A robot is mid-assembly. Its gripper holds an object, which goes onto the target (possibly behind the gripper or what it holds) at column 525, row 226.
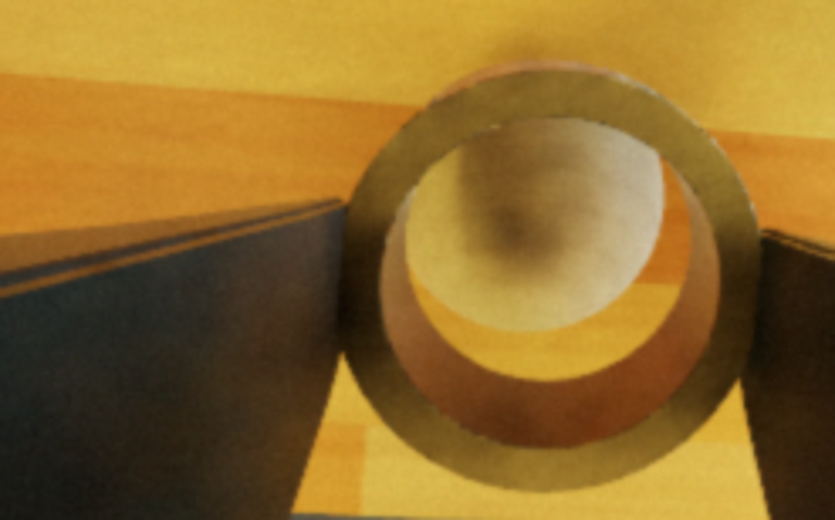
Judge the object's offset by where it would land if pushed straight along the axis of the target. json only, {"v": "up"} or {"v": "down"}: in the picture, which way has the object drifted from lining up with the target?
{"v": "up"}
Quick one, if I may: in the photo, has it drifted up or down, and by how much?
Up, 1.8 mm
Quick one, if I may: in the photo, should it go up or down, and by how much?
Down, 1.8 mm
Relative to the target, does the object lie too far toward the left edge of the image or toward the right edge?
It lies too far toward the right edge.
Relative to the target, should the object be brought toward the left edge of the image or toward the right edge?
It should be brought toward the left edge.
